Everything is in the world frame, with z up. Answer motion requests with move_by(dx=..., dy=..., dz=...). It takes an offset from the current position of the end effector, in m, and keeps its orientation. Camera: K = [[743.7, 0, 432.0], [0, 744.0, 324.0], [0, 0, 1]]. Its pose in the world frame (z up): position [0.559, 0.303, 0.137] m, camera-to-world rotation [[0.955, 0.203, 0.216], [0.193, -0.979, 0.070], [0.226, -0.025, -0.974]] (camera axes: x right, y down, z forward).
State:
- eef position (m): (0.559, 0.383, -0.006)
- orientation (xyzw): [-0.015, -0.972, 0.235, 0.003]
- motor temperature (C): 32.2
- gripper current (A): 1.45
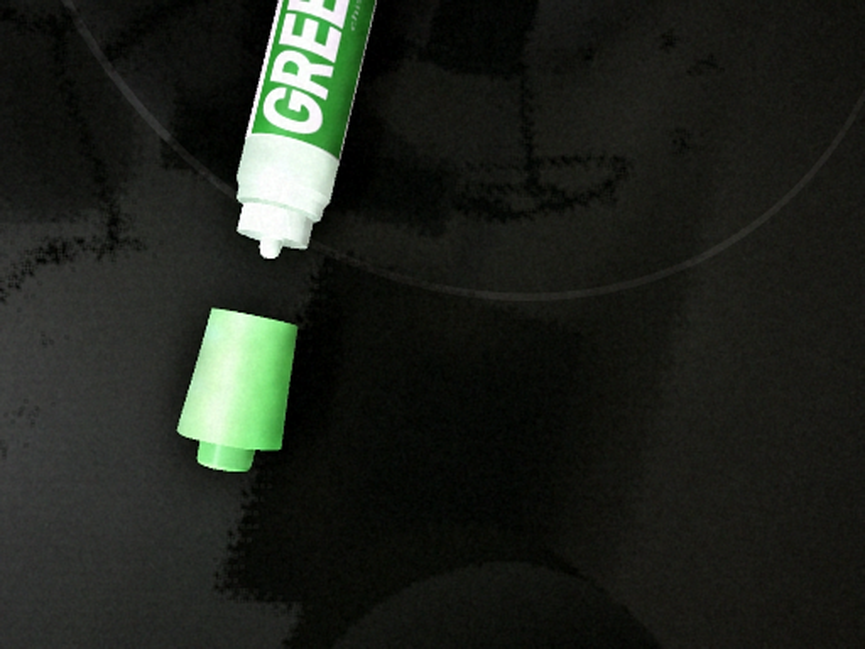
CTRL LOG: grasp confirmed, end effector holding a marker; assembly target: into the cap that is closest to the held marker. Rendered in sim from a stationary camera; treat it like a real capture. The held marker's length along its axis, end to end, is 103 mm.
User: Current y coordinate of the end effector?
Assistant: 0.383 m

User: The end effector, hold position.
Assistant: move_by(dx=0.000, dy=0.000, dz=0.000)
